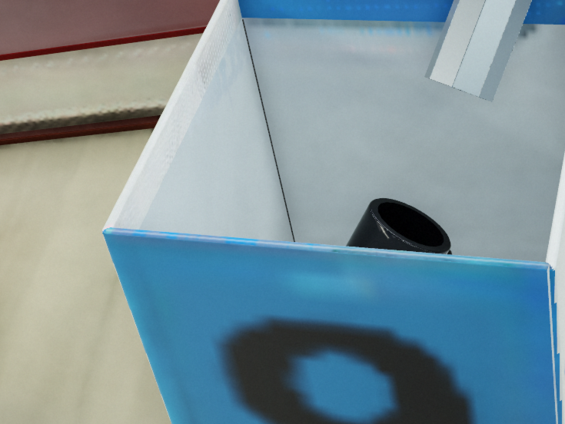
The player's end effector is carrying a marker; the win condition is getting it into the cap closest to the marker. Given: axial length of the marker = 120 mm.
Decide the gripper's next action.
Swing the marker's rear end 9° right and 17° closer to the camera, pivoting on its leading end. Move the marker 6.1 mm right and 4.4 mm farther from the camera. Then push it straight in.
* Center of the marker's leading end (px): (458, 89)
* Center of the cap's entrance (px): (410, 224)
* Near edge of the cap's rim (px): (403, 237)
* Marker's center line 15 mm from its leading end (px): (482, 26)
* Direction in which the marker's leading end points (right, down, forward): [-0.35, 0.93, 0.13]
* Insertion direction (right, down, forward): [-0.42, 0.80, 0.42]
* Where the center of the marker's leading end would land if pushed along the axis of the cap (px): (384, 217)
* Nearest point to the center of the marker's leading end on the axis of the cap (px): (484, 98)
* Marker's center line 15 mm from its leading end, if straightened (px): (490, 32)
